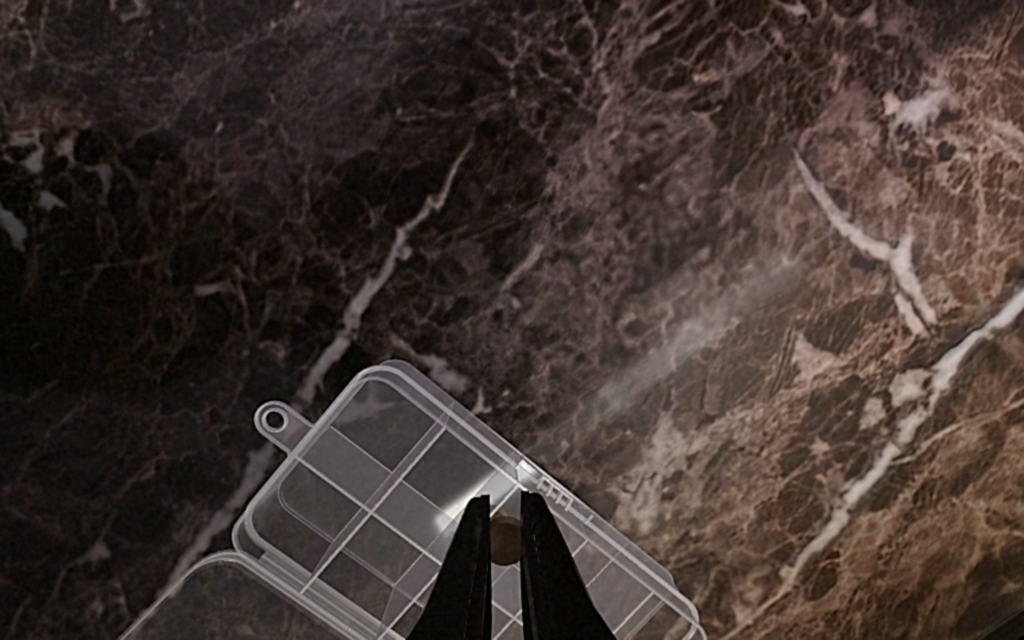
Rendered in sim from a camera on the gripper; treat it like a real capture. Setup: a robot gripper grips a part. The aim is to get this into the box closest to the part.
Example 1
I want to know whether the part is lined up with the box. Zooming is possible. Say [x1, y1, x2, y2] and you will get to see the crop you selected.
[330, 340, 630, 640]
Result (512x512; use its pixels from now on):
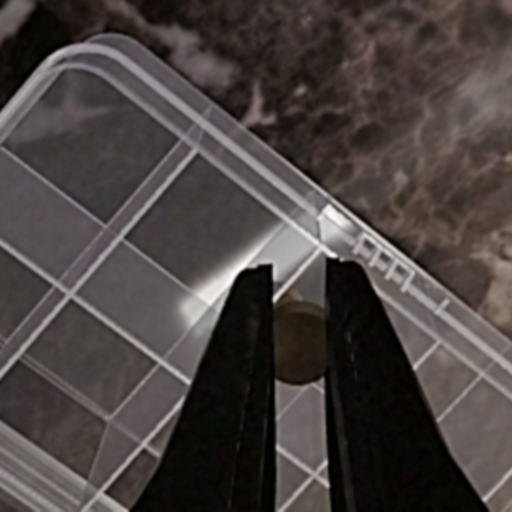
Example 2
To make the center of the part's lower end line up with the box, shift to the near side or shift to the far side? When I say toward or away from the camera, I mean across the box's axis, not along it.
Far side
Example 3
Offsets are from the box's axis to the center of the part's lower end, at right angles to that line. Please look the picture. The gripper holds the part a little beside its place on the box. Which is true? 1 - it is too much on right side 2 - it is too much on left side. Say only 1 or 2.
2
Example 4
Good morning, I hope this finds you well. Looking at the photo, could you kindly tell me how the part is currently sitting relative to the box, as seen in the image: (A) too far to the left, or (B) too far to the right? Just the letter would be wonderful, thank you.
A
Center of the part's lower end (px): [298, 329]
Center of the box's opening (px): [318, 363]
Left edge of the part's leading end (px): [260, 331]
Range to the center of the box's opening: 11.8 cm
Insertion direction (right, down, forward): [-0.03, -0.12, 0.99]
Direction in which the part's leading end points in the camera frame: [-0.03, -0.11, 0.99]
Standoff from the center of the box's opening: 0 mm
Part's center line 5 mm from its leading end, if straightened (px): [298, 353]
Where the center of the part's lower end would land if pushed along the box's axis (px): [298, 328]
